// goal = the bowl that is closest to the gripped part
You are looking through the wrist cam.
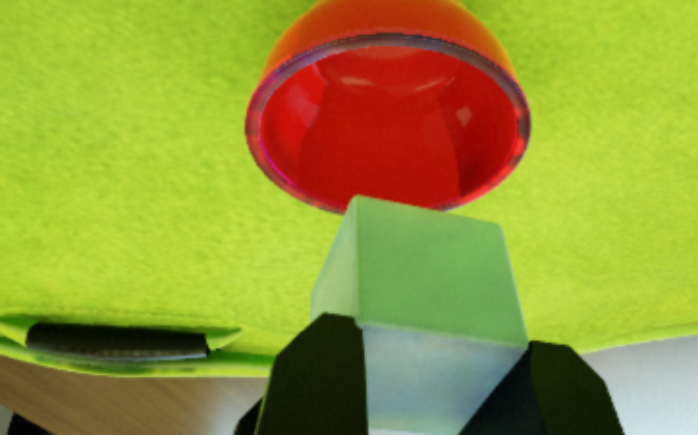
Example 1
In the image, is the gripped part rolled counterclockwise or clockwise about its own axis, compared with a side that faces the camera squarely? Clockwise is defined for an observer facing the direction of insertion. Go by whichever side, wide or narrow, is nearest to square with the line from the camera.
Clockwise
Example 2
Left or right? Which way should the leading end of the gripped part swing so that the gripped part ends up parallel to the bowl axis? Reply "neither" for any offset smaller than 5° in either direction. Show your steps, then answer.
Leading end at [404, 257]
20 mm back along its center line: [414, 365]
If it were straight, that would be at [407, 378]
The difference has a component of 7.9 px right
At about 7.15 px/mm, that's 7.9 / 7.15 = 1.1 mm
Its back end leans asin(1.1 / 20) = 3° that way, so its leading end points left
=> neither
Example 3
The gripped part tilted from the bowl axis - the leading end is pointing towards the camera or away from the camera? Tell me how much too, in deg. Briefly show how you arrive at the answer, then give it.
If it were straight, the gripped part would be seen about 58° from end-on
It's seen about 49° from end-on
Its back end leans 58 - 49 = 9° towards the camera, so its leading end points away from the camera
=> Away, 9°
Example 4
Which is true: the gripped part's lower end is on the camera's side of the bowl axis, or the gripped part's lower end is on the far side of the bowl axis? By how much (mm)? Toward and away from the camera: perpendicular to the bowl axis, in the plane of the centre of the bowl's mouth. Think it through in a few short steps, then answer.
Leading end at [404, 257], bowl at [390, 141]
Gap along the axis ≈ 18.2 mm
Pushed straight in, it lands at [402, 166]
Its miss has a component of 26.2 px away from the camera
Scale that way ≈ 3.72 px/mm
Offset = 26.2 / 3.72 = 7.0 mm
=> Far side, 7.0 mm
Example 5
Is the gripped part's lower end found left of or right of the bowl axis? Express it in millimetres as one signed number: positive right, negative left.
1.9
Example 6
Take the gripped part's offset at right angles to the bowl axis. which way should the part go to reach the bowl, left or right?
left
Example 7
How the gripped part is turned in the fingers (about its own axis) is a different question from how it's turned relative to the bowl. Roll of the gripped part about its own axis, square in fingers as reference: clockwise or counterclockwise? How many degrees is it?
Counterclockwise, 1°
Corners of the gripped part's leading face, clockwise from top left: [352, 190], [503, 221], [447, 312], [309, 291]
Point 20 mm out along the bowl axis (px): [391, 242]
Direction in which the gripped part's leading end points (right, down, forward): [-0.11, -0.64, 0.76]
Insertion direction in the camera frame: [-0.05, -0.76, 0.65]
